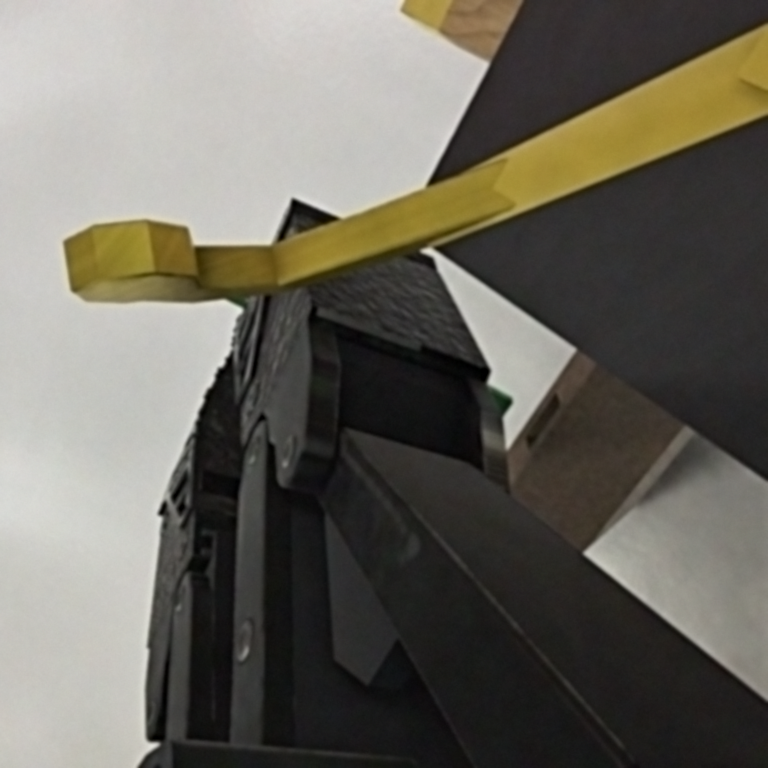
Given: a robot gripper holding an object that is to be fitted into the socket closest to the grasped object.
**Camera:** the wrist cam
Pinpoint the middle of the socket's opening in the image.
[542, 421]
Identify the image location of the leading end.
[503, 414]
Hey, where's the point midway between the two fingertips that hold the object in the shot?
[278, 297]
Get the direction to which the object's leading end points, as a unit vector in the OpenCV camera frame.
[0.89, 0.45, 0.09]
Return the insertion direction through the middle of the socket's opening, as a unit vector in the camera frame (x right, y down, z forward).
[0.88, 0.47, 0.09]
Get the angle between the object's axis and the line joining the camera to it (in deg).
74°
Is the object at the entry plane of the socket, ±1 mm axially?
no
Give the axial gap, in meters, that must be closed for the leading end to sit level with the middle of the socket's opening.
0.0065 m
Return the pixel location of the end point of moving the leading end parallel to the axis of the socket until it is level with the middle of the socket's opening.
[525, 426]
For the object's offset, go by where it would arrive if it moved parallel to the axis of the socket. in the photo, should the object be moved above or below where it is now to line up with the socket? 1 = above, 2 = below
1
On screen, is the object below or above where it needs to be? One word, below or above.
below
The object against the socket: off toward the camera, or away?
away
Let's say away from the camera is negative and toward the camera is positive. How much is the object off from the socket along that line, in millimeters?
-9.4 mm
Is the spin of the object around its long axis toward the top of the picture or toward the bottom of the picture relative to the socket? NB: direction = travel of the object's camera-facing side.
down
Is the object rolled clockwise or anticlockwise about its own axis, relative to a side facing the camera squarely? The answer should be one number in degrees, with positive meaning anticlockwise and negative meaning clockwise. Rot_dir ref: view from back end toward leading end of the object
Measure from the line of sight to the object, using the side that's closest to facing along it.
-24
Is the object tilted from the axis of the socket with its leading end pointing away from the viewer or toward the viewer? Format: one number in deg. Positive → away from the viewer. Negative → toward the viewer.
1
